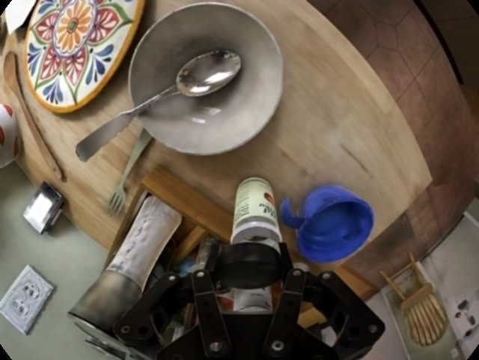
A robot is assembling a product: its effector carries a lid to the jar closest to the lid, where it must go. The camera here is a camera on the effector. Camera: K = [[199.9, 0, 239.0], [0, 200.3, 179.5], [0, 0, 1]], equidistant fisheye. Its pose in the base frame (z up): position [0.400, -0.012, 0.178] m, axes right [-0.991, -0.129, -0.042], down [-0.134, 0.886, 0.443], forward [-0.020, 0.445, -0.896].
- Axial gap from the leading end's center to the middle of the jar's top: 13 mm
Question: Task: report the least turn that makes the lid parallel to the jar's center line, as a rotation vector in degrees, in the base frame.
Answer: [9, 2, 0]
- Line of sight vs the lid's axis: 59 deg
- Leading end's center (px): (249, 260)
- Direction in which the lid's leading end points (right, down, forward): [0.03, -0.58, 0.81]
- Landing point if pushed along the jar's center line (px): (249, 248)
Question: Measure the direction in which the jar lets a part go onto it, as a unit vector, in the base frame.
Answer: [0.00, 0.00, -1.00]
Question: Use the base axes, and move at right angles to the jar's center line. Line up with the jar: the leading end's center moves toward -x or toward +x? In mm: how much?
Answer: 8 mm -x
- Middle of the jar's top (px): (256, 253)
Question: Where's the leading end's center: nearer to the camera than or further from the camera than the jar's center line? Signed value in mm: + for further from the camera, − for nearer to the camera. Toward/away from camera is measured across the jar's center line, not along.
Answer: -7
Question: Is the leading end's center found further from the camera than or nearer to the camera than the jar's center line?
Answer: Nearer
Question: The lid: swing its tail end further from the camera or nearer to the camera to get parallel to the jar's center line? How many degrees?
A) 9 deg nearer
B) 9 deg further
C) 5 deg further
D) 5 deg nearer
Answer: A
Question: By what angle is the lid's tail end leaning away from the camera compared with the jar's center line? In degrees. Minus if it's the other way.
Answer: +9
